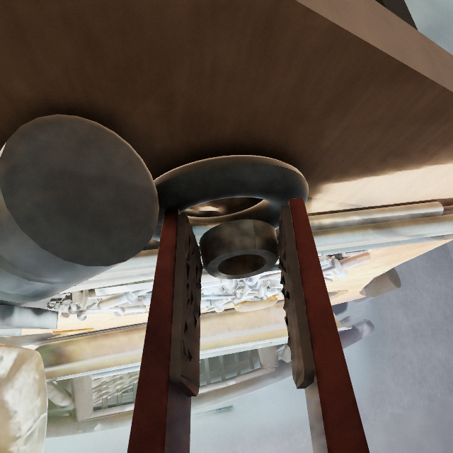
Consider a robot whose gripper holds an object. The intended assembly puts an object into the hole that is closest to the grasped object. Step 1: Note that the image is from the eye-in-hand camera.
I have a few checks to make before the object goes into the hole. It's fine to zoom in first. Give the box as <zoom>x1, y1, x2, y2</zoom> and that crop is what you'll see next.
<zoom>110, 160, 350, 400</zoom>
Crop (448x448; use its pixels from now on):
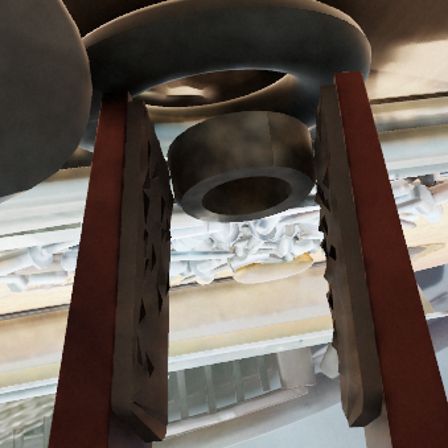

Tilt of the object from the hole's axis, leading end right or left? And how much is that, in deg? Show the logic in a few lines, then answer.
Leading end at (238, 149)
10 mm back along its center line: (248, 207)
If it were straight, that would be at (249, 210)
The difference has a component of 0.7 px left
At about 6.55 px/mm, that's 0.7 / 6.55 = 0.1 mm
Its back end leans asin(0.1 / 10) = 1° that way, so its leading end points right
Answer: right, 1°

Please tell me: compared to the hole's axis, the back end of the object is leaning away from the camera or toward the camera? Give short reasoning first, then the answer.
If it were straight, the object would be seen about 73° from end-on
It's seen about 62° from end-on
Its back end leans 73 - 62 = 11° toward the camera, so its leading end points away from the camera
Answer: toward

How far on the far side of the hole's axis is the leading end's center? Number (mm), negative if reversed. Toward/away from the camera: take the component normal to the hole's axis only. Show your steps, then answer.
Leading end at (238, 149), hole at (213, 117)
Gap along the axis ≈ 5.1 mm
Pushed straight in, it lands at (233, 119)
Its miss has a component of 4.7 px away from the camera
Scale that way ≈ 2.1 px/mm
Offset = 4.7 / 2.1 = 2.2 mm
Answer: 2.2

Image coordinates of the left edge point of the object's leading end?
(167, 160)

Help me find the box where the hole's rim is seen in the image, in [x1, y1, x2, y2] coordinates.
[109, 72, 317, 152]
